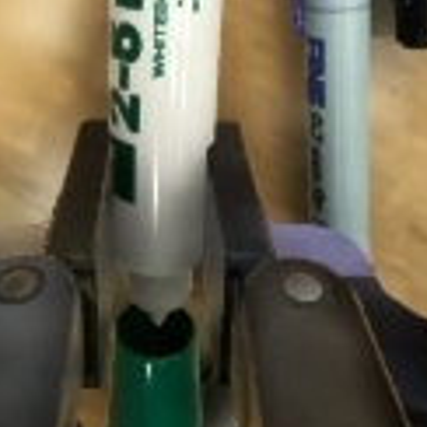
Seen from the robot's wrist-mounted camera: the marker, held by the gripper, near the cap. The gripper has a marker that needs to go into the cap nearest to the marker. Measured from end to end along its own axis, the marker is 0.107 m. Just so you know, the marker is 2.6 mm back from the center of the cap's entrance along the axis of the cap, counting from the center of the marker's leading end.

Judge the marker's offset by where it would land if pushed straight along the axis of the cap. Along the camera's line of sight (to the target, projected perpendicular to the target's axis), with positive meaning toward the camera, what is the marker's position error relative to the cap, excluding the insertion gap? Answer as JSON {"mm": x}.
{"mm": 1.8}
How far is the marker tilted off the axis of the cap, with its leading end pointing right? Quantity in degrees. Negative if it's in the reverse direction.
0
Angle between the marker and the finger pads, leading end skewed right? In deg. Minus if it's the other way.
-1
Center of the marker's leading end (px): [157, 323]
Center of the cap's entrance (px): [155, 328]
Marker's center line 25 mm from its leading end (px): [162, 199]
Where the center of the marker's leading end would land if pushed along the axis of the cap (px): [157, 335]
